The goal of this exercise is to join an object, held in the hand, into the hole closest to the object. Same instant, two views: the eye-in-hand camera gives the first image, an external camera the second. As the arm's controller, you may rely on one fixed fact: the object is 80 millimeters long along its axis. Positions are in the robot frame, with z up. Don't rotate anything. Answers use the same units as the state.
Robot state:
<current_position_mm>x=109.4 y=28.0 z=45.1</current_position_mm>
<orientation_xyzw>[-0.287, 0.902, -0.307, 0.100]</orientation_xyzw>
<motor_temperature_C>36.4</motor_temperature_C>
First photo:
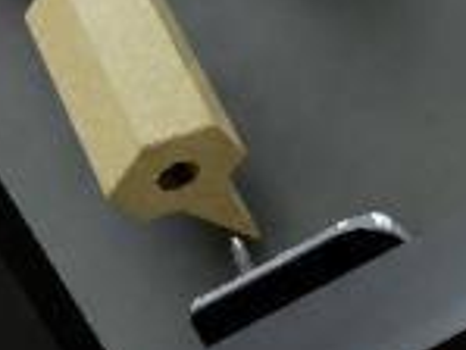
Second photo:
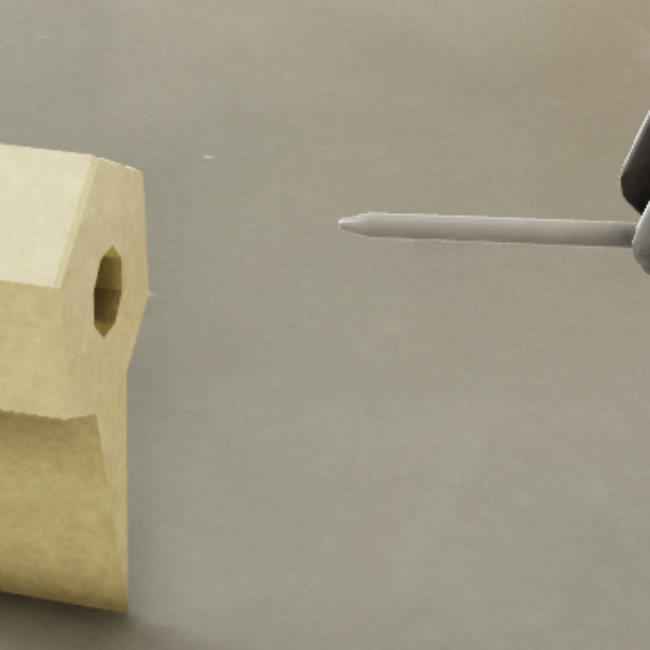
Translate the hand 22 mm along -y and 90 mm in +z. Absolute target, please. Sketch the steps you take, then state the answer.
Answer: Now at x=109.4 y=28.0 z=45.1
Move by x=0.0 y=-22.0 z=90.0
x: 109.4 + 0.0 = 109.4
y: 28.0 - 22.0 = 6.0
z: 45.1 + 90.0 = 135.1
Final answer: x=109.4 y=6.0 z=135.1

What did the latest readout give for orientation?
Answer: [-0.287, 0.902, -0.307, 0.100]
